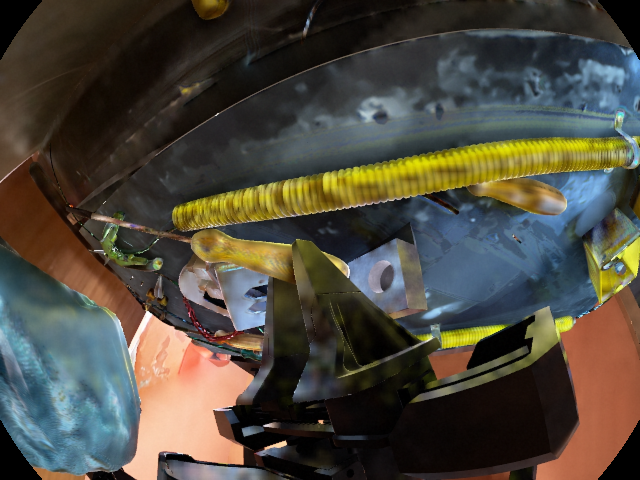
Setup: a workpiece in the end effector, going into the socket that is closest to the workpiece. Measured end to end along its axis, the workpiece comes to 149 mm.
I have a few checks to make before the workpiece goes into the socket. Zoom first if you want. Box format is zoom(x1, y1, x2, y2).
zoom(150, 90, 390, 330)
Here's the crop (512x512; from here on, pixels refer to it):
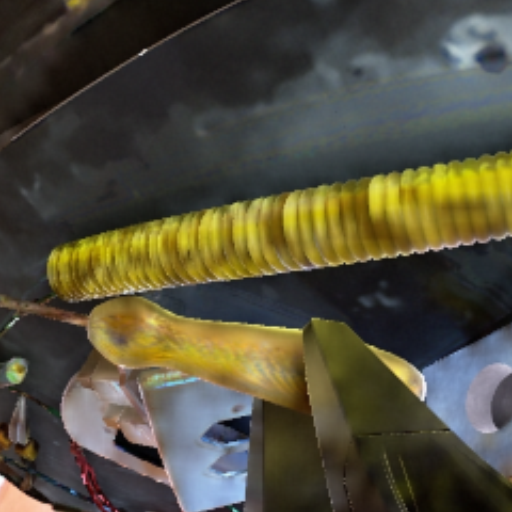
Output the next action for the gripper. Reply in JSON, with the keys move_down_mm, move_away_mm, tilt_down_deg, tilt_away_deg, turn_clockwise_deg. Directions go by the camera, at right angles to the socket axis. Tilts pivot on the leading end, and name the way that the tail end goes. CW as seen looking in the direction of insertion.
{"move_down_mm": -3.2, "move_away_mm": -2.6, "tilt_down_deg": -1, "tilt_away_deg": 0, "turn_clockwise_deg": 0}
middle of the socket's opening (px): (492, 398)
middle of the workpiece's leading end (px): (414, 393)
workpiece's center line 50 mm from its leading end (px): (248, 360)
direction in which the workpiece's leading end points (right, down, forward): [0.81, 0.22, 0.55]
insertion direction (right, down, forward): [0.81, 0.23, 0.54]
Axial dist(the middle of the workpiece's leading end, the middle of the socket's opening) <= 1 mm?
no
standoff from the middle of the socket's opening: 29 mm
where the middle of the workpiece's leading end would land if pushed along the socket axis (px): (483, 407)
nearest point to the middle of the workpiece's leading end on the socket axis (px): (422, 383)
